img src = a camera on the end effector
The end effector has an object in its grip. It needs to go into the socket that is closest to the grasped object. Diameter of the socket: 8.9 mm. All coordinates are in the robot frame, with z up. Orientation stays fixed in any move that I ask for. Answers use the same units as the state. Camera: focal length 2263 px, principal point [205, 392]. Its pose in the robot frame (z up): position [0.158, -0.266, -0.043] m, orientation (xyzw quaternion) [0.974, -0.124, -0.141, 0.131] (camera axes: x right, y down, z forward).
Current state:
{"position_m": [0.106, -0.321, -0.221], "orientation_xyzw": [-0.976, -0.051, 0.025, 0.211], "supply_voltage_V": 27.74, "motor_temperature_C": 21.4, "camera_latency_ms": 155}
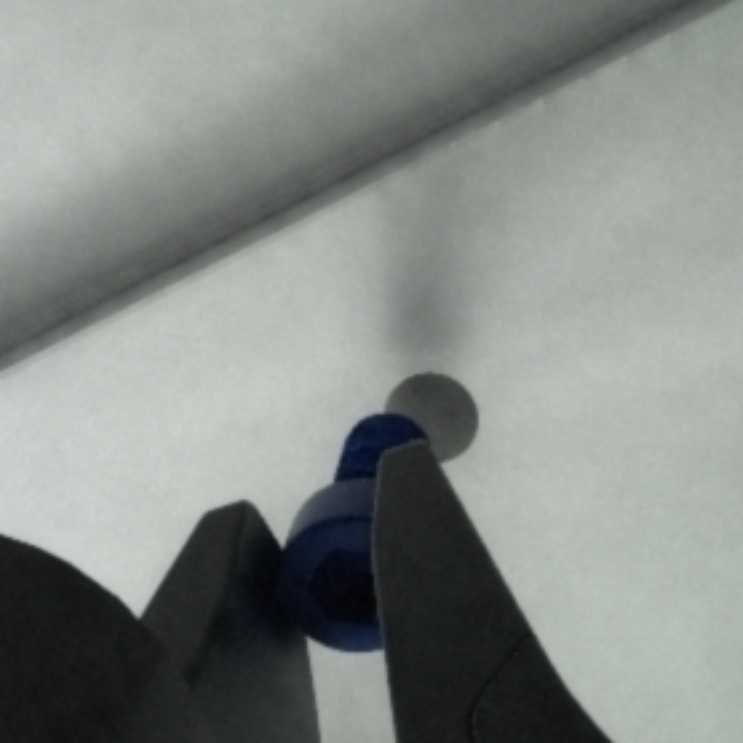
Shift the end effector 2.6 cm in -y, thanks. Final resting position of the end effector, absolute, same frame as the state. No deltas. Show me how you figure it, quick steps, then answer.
Now at [0.106, -0.321, -0.221]
Move by [0.000, -0.026, 0.000]
x: 0.106 + 0.000 = 0.106
y: -0.321 - 0.026 = -0.347
z: -0.221 + 0.000 = -0.221
Final answer: [0.106, -0.347, -0.221]
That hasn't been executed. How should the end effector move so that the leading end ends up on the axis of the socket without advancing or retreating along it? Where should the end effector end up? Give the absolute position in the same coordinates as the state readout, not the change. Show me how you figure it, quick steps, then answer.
Now at [0.106, -0.321, -0.221]
Move by [0.003, 0.000, 0.000]
x: 0.106 + 0.003 = 0.109
y: -0.321 + 0.000 = -0.321
z: -0.221 + 0.000 = -0.221
Final answer: [0.109, -0.321, -0.221]
